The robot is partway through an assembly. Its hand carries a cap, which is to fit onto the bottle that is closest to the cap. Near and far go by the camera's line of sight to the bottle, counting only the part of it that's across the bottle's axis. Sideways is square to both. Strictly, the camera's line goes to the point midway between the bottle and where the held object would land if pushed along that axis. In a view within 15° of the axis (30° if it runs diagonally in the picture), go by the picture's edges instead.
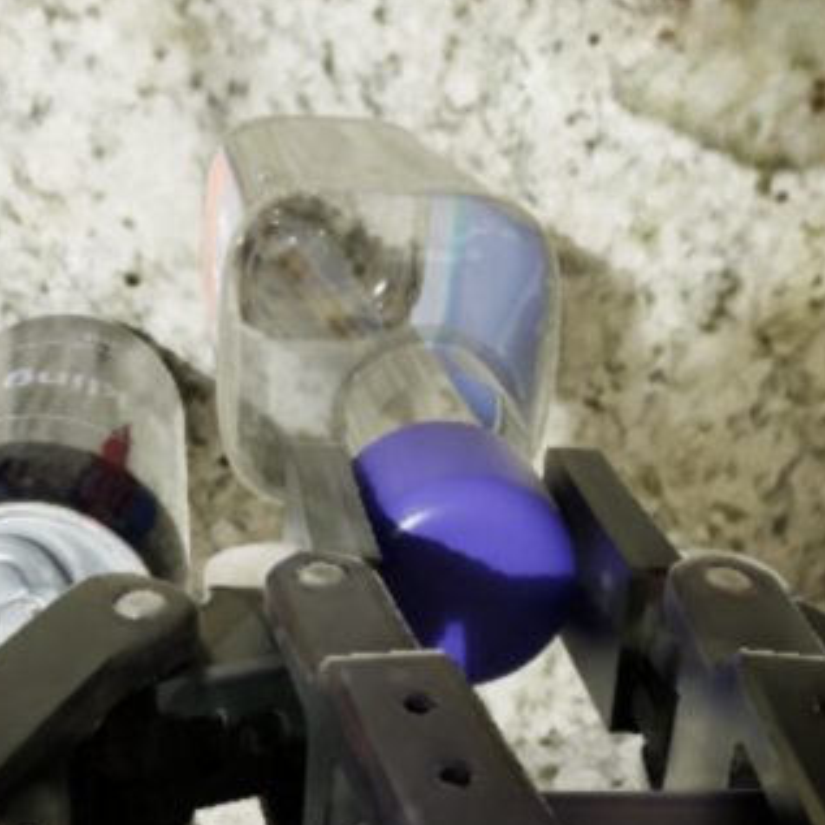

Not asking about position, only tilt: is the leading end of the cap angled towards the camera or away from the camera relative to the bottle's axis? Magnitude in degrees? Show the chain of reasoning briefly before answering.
Leading end at (434, 521)
20 mm back along its center line: (466, 599)
If it were straight, that would be at (467, 590)
The difference has a component of 7.3 px away from the camera
At about 7.09 px/mm, that's 7.3 / 7.09 = 1.0 mm
Its rear end leans asin(1.0 / 20) = 3° that way, so its leading end points towards the camera
=> Towards, 3°
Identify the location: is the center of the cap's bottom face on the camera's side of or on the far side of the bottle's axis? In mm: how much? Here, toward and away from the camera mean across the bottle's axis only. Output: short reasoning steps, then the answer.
Leading end at (434, 521), bottle at (445, 455)
Gap along the axis ≈ 11.6 mm
Pushed straight on, it lands at (418, 488)
Its miss has a component of 16.5 px away from the camera
Scale that way ≈ 6.17 px/mm
Offset = 16.5 / 6.17 = 2.7 mm
=> Far side, 2.7 mm
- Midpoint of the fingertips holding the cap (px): (437, 509)
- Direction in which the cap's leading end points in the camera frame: [-0.07, -0.36, 0.93]
